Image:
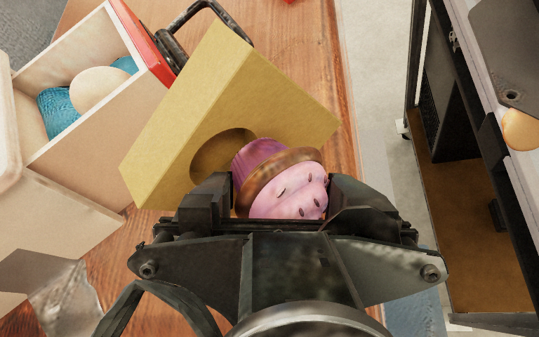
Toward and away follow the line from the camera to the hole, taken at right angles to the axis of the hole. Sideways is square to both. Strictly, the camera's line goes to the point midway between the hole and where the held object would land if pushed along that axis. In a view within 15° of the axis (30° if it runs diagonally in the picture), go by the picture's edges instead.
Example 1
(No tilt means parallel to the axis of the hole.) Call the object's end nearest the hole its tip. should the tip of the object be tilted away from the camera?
yes
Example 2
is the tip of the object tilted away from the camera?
no
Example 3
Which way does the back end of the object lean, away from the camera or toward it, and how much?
Away from the camera, 2 degrees.
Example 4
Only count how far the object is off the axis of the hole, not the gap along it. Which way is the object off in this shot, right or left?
It's off to the right.
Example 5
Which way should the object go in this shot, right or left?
It should go left.
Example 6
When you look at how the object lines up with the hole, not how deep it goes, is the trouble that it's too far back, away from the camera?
Yes
